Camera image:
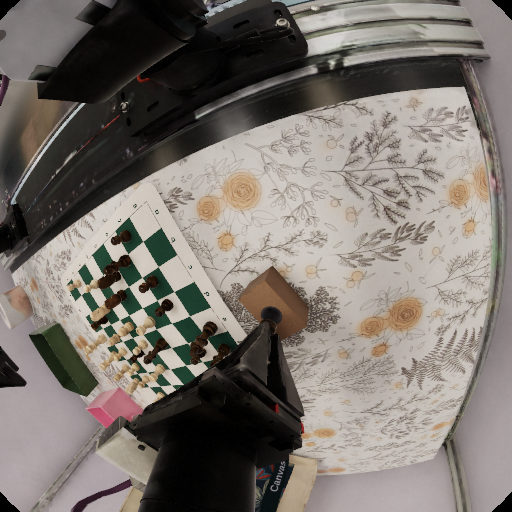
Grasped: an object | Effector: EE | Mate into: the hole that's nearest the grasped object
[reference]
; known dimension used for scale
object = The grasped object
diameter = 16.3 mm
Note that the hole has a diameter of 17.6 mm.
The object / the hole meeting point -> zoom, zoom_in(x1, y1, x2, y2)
zoom_in(220, 260, 320, 360)
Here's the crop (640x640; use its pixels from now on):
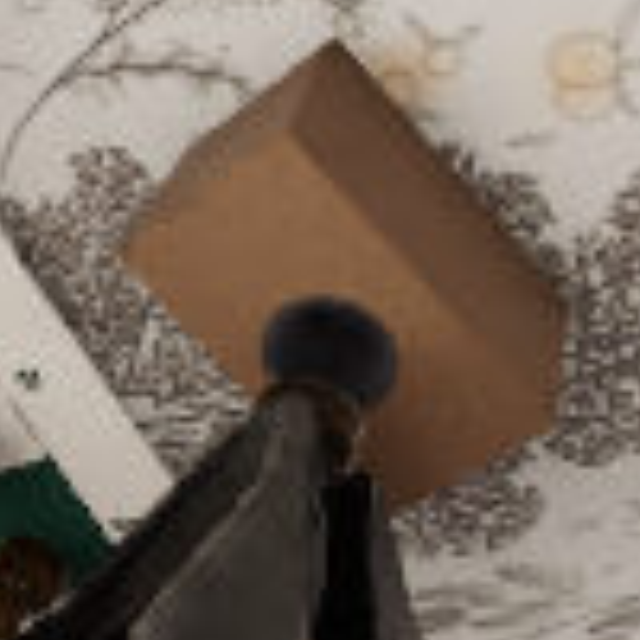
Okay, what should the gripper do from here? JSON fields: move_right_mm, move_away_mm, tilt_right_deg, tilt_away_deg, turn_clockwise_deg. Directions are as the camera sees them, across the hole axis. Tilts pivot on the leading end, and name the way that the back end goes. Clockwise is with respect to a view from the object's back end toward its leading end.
{"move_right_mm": 0.0, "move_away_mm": -0.2, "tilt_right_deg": -3, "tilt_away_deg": -2, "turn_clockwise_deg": 0}
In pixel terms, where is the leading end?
x=305, y=422
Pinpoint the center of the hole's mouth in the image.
x=328, y=357
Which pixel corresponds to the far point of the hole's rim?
x=312, y=401
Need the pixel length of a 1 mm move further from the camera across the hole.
5.4
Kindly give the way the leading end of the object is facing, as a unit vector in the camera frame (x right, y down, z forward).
[0.21, -0.37, 0.90]
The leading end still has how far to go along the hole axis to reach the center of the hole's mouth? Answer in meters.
0.0166 m
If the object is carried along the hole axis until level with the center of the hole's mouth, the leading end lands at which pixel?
x=328, y=358
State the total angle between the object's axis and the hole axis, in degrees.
3.6°
